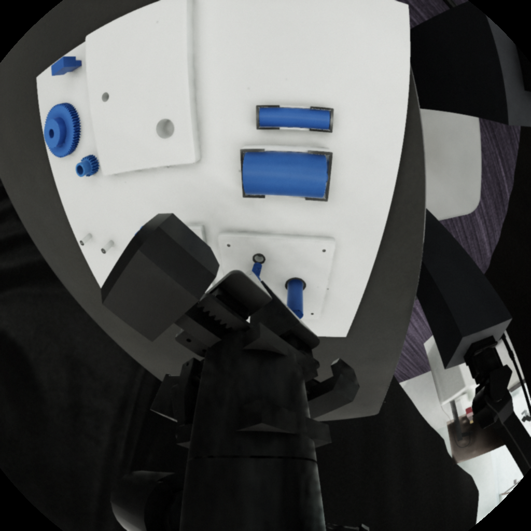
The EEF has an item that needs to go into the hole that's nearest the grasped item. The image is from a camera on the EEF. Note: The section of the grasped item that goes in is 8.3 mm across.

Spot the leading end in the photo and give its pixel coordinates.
(257, 265)

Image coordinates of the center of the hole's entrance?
(258, 258)

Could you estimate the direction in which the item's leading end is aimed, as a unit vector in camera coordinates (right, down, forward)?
[0.15, -0.62, 0.77]

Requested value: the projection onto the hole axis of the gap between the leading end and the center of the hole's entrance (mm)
4.5

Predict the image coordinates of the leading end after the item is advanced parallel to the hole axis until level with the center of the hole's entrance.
(258, 262)

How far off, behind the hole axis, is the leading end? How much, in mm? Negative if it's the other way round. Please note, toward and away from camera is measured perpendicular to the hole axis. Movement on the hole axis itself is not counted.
4.8

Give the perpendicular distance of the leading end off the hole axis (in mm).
4.8
